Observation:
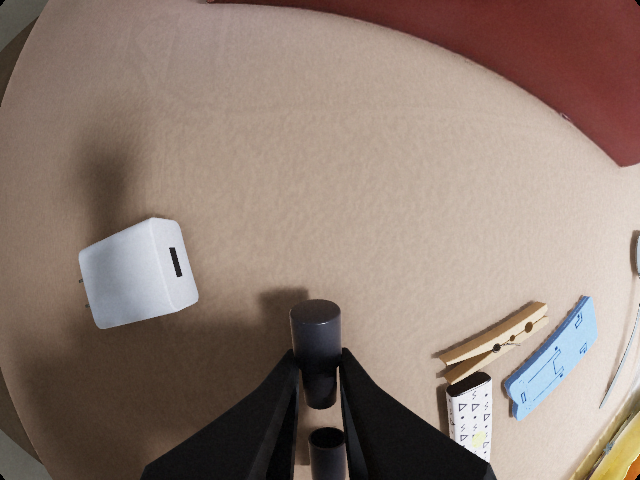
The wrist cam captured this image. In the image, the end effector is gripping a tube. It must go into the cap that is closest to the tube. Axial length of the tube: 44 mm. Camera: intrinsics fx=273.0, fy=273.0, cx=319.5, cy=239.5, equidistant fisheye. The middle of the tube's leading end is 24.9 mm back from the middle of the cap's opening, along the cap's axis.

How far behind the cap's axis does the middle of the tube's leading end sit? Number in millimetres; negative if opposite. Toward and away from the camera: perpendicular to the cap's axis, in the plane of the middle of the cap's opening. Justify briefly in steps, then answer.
Leading end at (320, 397), cap at (327, 437)
Gap along the axis ≈ 24.9 mm
Pushed straight in, it lands at (322, 440)
Its miss has a component of 2.2 px toward the viewer
Scale that way ≈ 1.33 px/mm
Offset = 2.2 / 1.33 = 1.7 mm
Final answer: -1.7
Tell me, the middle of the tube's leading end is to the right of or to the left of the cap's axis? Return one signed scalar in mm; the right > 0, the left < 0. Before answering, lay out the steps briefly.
Leading end at (320, 397), cap at (327, 437)
Gap along the axis ≈ 24.9 mm
Pushed straight in, it lands at (322, 440)
Its miss has a component of 4.5 px to the left
Scale that way ≈ 2.2 px/mm
Offset = 4.5 / 2.2 = 2.0 mm
Final answer: -2.0
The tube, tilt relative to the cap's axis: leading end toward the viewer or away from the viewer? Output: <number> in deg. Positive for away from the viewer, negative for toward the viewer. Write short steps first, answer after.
If it were straight, the tube would be seen about 57° from end-on
It's seen about 43° from end-on
Its back end leans 57 - 43 = 14° toward the viewer, so its leading end points away from the viewer
Final answer: 14
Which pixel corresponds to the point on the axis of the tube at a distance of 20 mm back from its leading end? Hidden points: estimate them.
(318, 363)
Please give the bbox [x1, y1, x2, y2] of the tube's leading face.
[304, 387, 337, 409]
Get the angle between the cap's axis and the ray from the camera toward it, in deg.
49
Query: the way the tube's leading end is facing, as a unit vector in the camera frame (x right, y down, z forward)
[0.04, 0.97, 0.24]
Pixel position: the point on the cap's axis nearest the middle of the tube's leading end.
(325, 395)
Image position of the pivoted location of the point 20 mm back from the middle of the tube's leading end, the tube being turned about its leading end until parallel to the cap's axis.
(318, 356)
